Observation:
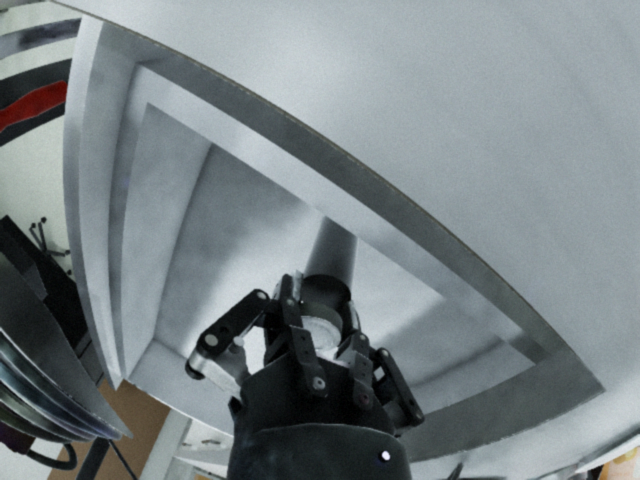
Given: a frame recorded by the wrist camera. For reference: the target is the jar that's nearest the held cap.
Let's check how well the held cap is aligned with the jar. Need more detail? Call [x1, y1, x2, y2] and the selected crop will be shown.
[240, 240, 370, 370]
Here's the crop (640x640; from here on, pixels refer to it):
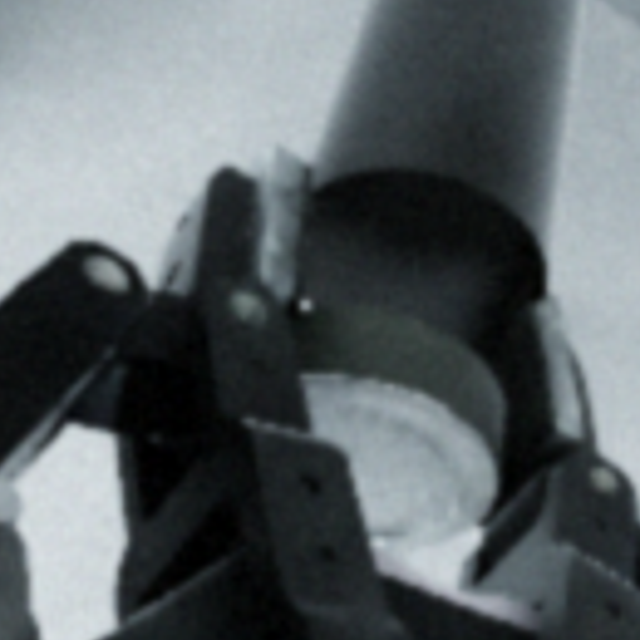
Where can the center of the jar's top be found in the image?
[413, 269]
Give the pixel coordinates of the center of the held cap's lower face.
[359, 401]
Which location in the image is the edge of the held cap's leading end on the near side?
[381, 310]
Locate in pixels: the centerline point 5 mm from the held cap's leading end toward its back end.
[354, 429]
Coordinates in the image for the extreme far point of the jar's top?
[392, 352]
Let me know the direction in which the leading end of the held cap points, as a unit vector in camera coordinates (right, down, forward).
[0.12, -0.58, 0.80]
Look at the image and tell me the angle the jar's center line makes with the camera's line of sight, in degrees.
48
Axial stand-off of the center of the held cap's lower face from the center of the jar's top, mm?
23 mm
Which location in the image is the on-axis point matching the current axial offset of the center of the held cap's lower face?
[384, 390]
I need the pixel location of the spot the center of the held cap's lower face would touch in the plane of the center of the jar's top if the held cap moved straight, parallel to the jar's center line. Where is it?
[390, 281]
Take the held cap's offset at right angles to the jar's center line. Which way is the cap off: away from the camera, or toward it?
away
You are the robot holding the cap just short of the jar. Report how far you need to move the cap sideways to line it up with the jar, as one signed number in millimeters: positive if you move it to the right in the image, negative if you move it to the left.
+3 mm
